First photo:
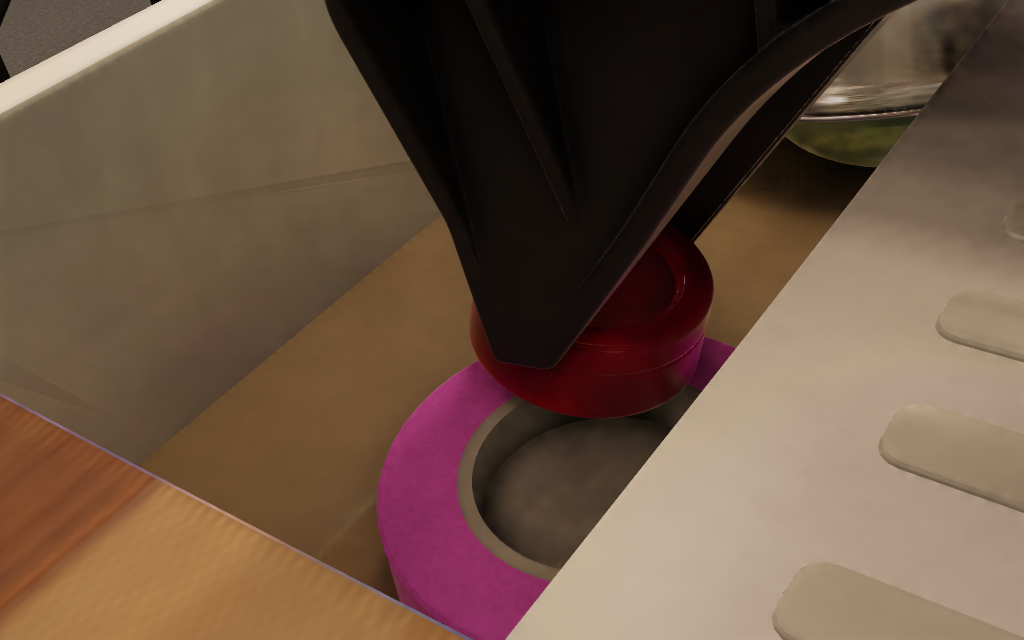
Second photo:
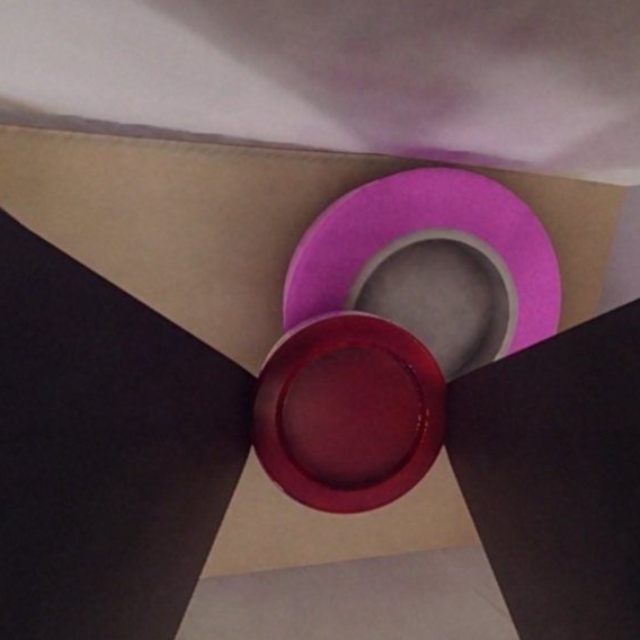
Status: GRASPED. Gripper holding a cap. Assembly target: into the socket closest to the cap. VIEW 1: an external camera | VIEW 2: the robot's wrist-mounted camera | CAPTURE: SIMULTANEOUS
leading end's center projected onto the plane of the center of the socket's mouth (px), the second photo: [341, 387]
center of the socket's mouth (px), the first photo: [602, 467]
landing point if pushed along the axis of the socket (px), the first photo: [586, 354]

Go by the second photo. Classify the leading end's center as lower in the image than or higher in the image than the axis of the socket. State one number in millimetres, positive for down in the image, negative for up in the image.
+16.5
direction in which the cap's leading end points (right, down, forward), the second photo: [-0.16, -0.04, 0.99]
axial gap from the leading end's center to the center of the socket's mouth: 5.4 mm
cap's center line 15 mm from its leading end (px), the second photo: [353, 413]

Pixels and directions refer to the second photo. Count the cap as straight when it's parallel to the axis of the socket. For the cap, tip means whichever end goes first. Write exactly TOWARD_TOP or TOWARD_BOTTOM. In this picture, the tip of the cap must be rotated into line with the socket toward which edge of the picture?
TOWARD_TOP
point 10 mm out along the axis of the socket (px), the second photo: [449, 334]
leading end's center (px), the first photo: [584, 333]

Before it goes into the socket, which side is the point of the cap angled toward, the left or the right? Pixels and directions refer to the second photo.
It's angled toward the right.
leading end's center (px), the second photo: [345, 396]
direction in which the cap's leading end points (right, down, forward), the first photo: [-0.09, 0.73, 0.67]
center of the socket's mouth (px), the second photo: [433, 323]
